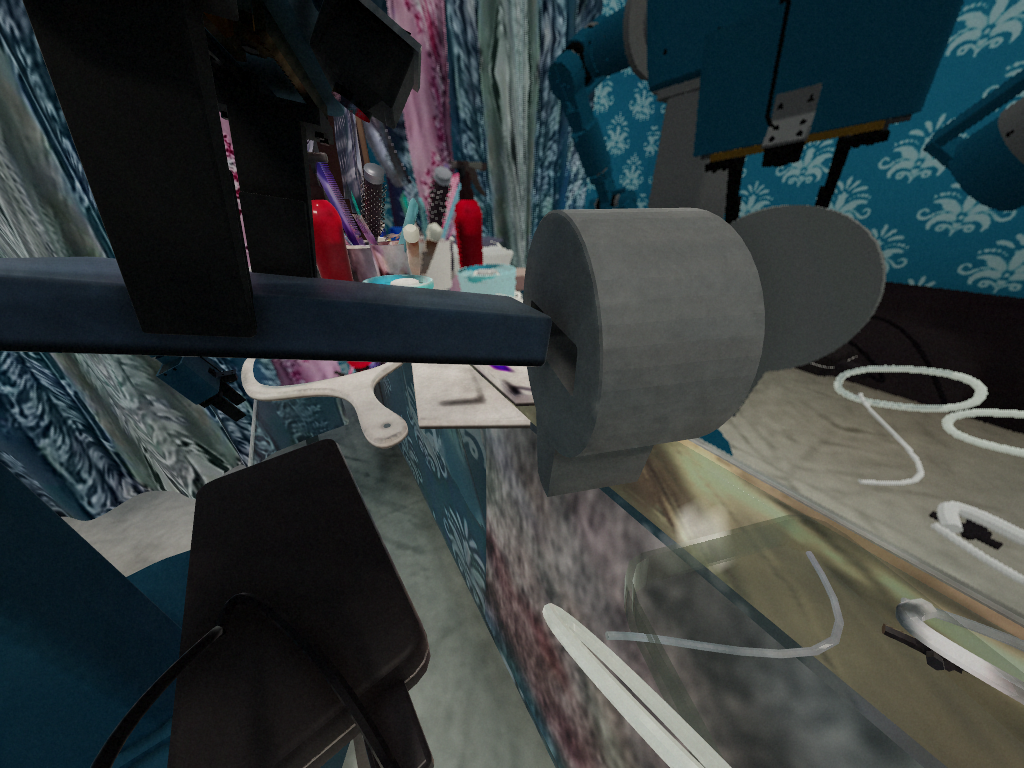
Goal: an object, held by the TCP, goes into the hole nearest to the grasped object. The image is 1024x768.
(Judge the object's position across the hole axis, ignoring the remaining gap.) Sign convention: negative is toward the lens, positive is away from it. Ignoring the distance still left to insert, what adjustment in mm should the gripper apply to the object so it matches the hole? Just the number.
-8
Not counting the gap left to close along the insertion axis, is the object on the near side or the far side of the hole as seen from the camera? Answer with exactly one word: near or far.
far
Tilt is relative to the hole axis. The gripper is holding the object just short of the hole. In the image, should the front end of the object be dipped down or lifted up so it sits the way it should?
up
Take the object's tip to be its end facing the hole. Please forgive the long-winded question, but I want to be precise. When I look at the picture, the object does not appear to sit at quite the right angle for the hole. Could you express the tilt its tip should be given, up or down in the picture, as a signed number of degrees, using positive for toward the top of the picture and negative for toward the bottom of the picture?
+8°
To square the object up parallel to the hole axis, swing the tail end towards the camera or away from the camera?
away
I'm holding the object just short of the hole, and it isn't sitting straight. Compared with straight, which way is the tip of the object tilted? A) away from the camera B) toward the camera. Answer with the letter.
A
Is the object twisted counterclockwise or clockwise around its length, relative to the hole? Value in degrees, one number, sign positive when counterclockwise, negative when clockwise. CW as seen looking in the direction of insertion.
7
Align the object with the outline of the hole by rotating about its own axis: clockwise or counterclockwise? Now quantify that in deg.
clockwise, 7°
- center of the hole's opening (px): [548, 340]
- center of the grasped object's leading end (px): [527, 326]
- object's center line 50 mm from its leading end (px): [416, 318]
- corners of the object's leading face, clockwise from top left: [512, 296], [555, 317], [547, 366], [508, 331]
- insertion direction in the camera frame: [0.98, -0.11, 0.17]
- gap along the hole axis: 7 mm
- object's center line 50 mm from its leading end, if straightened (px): [417, 334]
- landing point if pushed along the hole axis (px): [542, 325]
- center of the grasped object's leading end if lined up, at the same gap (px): [532, 342]
